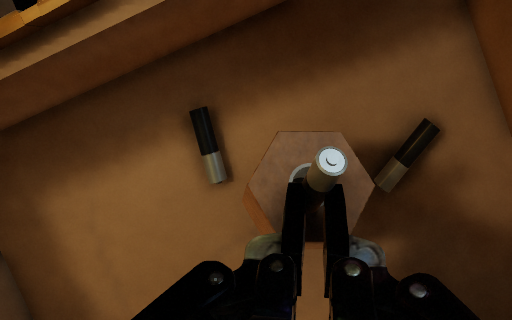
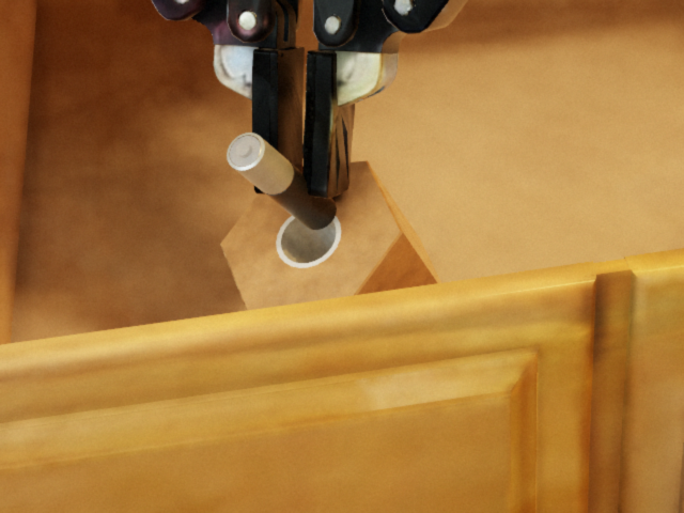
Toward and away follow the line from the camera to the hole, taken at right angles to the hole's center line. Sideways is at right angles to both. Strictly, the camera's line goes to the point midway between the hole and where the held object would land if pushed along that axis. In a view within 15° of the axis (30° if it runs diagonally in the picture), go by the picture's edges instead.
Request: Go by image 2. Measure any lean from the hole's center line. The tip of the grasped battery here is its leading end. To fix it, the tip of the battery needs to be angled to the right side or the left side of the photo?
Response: It needs to be angled to the left side.
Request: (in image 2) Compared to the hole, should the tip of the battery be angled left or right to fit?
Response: Left.
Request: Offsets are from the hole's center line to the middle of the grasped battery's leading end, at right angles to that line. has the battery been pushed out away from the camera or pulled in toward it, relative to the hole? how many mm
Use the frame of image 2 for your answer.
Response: pushed out away from the camera, 4 mm
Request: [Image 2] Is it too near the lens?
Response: No
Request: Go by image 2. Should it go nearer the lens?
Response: Yes
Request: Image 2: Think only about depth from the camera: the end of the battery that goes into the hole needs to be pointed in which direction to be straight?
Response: Toward the camera
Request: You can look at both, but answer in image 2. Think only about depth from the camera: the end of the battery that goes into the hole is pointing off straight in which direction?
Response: Away from the camera
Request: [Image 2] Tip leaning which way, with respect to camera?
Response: Away from the camera.
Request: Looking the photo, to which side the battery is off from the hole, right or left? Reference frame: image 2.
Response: Right
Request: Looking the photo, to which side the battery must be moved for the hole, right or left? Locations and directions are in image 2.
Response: Left
